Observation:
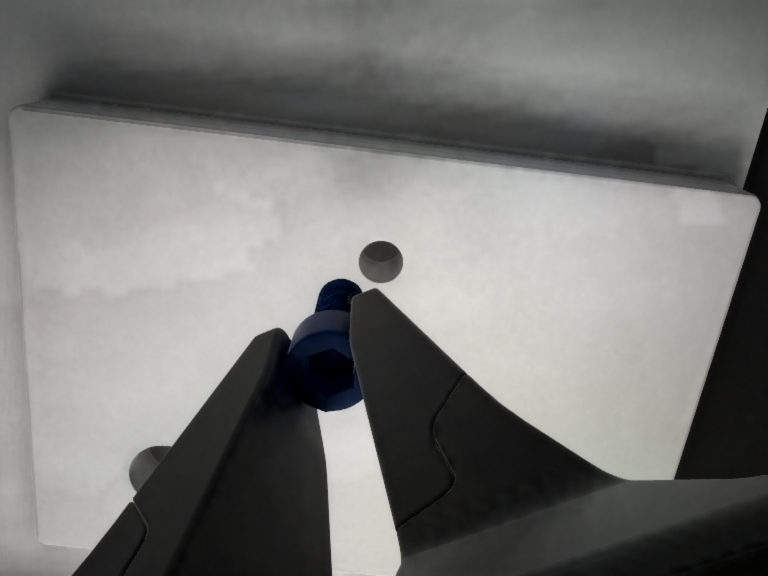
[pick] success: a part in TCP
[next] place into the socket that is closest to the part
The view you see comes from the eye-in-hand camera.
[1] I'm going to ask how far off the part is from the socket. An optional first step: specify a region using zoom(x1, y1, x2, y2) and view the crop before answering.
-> zoom(240, 190, 460, 410)
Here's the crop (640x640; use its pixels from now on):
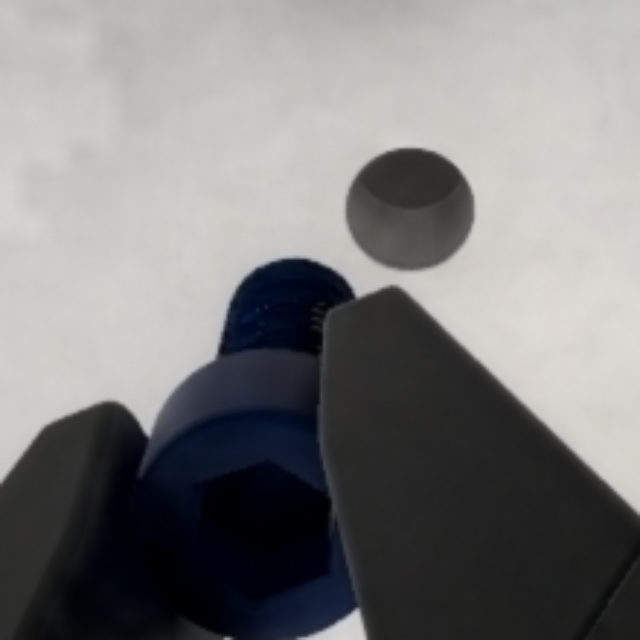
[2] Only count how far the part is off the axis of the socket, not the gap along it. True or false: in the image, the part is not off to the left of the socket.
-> False
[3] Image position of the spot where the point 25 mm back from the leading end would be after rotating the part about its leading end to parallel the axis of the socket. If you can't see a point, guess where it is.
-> (267, 503)
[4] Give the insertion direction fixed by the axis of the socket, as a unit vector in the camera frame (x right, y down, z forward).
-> [0.00, -0.35, 0.94]
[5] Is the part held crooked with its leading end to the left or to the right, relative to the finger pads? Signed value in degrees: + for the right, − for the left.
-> 0
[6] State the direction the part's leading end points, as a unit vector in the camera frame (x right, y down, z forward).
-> [0.00, -0.34, 0.94]
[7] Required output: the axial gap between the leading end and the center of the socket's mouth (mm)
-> 22.6 mm
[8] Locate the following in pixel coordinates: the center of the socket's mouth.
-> (410, 209)
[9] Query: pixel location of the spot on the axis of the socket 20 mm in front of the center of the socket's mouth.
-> (410, 310)
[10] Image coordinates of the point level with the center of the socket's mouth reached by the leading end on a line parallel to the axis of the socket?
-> (312, 201)
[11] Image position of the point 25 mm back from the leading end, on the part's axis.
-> (266, 500)
